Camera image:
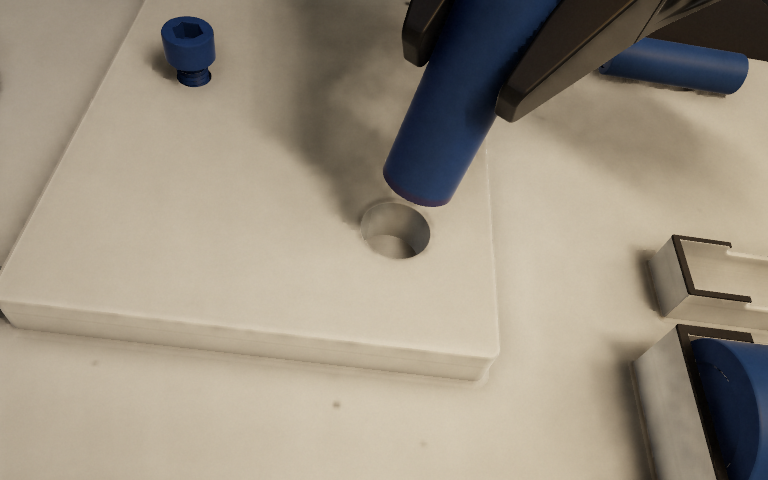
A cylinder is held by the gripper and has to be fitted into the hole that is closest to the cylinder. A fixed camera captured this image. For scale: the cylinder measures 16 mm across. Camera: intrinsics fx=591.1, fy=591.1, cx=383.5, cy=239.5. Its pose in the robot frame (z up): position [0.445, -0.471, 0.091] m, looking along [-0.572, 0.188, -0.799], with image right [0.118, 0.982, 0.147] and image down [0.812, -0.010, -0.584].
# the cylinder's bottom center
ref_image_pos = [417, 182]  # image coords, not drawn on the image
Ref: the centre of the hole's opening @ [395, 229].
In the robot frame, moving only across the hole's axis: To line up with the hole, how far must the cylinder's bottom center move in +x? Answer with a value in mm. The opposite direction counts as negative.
-2.0
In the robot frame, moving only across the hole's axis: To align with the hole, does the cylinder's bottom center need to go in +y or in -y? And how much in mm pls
-y, 1.2 mm
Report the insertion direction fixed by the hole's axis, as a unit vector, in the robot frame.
[0.00, 0.00, -1.00]
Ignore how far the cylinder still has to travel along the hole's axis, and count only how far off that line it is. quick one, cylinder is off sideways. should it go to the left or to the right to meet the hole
to the left
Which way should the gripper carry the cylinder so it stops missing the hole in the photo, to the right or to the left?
It should carry it to the left.
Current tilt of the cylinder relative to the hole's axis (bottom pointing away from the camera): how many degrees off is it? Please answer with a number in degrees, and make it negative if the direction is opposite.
-13
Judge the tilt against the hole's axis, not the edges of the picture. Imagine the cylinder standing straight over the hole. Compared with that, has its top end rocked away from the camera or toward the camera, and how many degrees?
Away from the camera, 13 degrees.
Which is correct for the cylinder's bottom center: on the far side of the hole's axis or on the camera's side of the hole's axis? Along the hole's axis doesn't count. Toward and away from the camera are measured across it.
camera's side
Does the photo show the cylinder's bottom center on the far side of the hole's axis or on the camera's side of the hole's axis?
camera's side
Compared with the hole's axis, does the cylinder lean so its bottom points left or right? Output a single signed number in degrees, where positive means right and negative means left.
-8
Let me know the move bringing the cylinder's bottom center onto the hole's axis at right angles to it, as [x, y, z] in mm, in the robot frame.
[-2.0, -1.2, 0.0]
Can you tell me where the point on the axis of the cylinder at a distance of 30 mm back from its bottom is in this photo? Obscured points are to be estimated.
[478, 57]
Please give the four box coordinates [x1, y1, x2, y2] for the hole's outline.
[360, 202, 430, 258]
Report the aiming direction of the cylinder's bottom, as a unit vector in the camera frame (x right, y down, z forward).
[-0.33, 0.69, 0.64]
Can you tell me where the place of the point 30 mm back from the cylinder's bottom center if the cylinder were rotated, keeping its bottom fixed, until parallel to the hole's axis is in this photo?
[450, 68]
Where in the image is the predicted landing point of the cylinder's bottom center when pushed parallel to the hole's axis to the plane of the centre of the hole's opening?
[401, 236]
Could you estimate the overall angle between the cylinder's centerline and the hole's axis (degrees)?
15°
